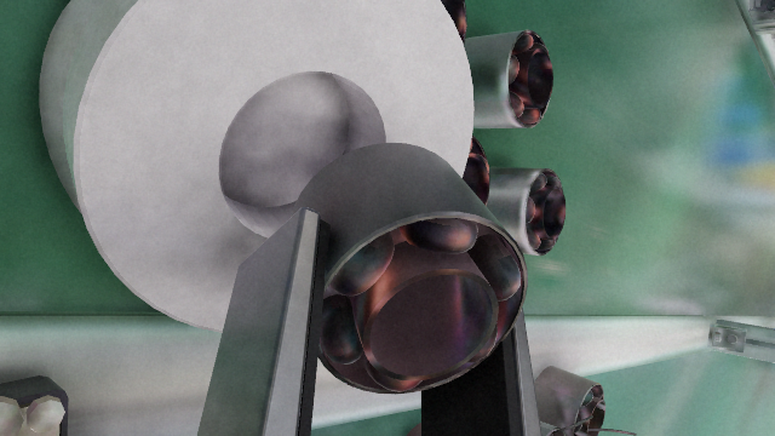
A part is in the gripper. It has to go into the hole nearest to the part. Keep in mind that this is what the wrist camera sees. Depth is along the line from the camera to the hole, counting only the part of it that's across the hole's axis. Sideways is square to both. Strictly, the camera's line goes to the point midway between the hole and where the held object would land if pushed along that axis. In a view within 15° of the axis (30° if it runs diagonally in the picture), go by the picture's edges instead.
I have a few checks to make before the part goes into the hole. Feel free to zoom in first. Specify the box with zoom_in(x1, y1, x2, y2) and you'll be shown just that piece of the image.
zoom_in(110, 0, 540, 430)
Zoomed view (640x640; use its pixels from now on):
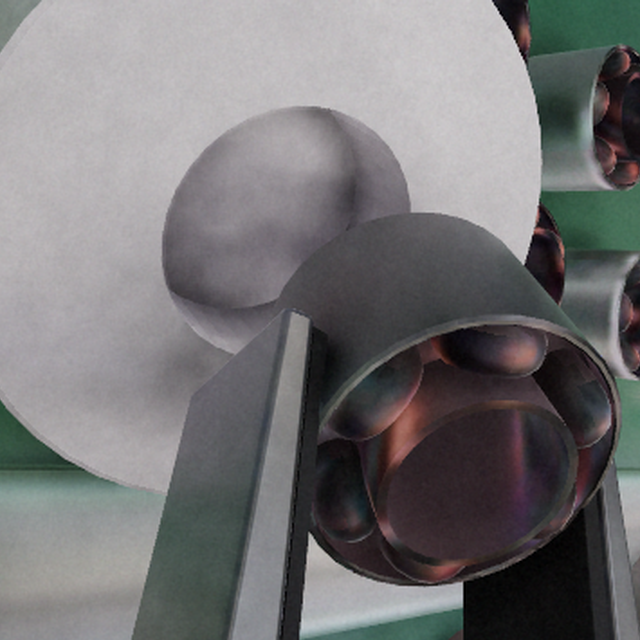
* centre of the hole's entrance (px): (295, 240)
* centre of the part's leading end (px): (403, 339)
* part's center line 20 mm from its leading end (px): (440, 411)
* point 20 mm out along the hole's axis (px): (347, 286)
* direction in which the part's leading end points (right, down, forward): [-0.28, -0.50, 0.82]
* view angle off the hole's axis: 32°
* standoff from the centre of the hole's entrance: 22.2 mm
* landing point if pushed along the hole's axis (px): (342, 285)
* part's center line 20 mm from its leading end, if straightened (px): (471, 400)
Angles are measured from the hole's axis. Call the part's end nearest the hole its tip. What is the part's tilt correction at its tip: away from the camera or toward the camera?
The tip needs 8° toward the camera.
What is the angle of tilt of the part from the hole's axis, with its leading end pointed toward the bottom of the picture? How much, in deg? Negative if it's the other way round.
-12
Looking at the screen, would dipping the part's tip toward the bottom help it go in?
Yes
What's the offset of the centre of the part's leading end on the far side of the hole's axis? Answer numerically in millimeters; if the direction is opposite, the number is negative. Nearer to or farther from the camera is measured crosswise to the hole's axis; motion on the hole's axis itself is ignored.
+13.9
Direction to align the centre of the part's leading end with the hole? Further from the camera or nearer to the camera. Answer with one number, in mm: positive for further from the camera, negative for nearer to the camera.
-13.9
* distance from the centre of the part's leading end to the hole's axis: 13.9 mm
